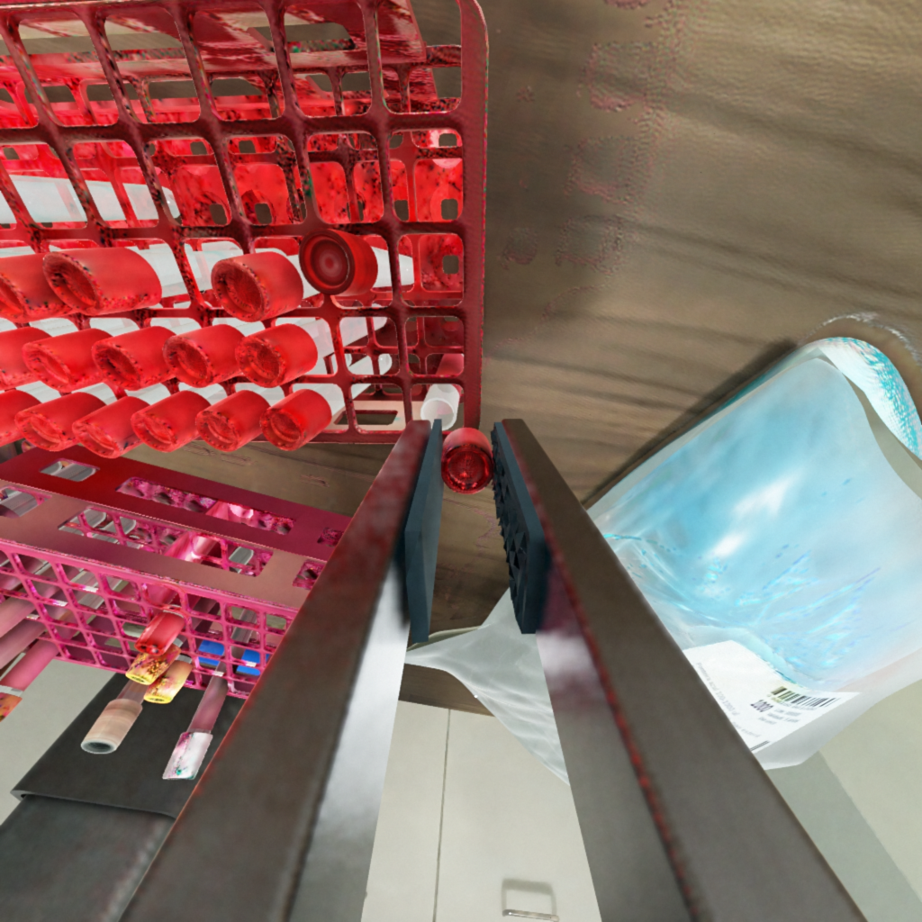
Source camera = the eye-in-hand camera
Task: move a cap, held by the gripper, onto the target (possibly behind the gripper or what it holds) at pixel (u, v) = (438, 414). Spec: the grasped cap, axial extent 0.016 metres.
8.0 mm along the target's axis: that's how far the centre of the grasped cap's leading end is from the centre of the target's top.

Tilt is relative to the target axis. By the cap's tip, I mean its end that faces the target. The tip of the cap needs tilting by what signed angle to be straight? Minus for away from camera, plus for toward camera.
+11°
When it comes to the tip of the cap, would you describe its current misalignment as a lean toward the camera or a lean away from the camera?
Away
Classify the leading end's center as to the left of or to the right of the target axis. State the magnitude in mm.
Right, 10 mm
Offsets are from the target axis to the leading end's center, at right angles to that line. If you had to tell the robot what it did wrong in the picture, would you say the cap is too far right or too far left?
I'd say it's too far right.
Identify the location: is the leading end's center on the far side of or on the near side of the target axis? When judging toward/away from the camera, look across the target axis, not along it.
Far side
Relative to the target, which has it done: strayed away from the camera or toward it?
away
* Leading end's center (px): [466, 450]
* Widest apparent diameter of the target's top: 37 px
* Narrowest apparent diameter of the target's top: 34 px
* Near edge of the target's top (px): [440, 397]
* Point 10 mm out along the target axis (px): [434, 428]
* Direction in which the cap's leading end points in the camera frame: [0.00, -0.34, 0.94]
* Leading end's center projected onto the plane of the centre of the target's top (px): [467, 438]
